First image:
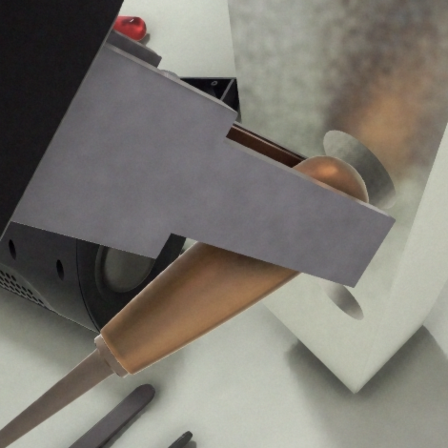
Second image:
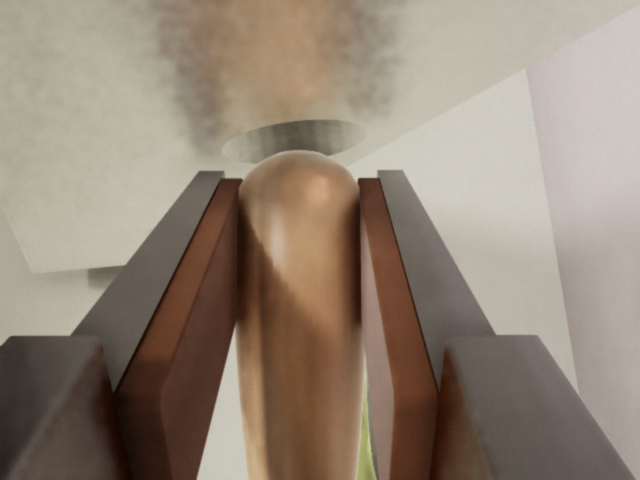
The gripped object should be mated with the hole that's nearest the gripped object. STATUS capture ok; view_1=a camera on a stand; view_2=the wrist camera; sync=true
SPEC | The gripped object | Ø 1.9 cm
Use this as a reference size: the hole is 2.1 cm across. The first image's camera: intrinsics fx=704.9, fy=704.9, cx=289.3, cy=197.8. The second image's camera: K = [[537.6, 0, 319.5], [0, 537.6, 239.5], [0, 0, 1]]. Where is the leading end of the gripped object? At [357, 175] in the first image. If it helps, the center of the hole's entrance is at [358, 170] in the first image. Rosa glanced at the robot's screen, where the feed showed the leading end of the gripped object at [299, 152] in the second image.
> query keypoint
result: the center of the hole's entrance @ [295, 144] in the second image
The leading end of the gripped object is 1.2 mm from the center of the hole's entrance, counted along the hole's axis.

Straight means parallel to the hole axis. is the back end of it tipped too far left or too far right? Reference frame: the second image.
left
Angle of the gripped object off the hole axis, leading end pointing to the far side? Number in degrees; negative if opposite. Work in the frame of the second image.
-1
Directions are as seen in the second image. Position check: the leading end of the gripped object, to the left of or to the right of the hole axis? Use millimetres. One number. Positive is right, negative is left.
0.6
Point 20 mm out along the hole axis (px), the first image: [291, 229]
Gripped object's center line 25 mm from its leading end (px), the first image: [263, 245]
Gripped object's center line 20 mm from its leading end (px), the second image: [299, 290]
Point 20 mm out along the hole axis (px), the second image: [312, 281]
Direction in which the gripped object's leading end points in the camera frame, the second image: [0.00, -1.00, 0.08]
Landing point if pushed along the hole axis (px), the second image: [298, 144]
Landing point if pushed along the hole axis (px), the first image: [360, 172]
